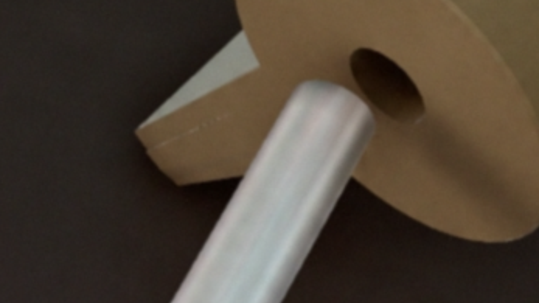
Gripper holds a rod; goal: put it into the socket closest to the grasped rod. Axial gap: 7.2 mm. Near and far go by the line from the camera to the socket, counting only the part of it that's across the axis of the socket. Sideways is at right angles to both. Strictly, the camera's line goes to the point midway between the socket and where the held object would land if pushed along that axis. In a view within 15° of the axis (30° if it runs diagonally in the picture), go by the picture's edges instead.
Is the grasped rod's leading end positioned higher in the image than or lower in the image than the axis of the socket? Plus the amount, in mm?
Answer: higher, 2.4 mm
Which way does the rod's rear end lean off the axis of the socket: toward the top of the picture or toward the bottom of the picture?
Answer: down
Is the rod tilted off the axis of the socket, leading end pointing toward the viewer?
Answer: no
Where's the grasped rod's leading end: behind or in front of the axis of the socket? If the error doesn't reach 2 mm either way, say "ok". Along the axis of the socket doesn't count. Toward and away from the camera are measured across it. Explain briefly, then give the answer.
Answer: Leading end at (334, 111), socket at (387, 86)
Gap along the axis ≈ 7.2 mm
Pushed straight in, it lands at (370, 76)
Its miss has a component of 4.9 px away from the viewer
Scale that way ≈ 3.69 px/mm
Offset = 4.9 / 3.69 = 1.3 mm
Answer: ok
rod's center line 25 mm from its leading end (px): (250, 259)
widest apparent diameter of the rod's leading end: 91 px
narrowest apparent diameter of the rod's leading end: 51 px
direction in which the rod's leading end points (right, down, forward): [0.38, -0.72, 0.58]
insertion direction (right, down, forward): [0.62, -0.63, 0.47]
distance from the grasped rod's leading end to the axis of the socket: 2.8 mm
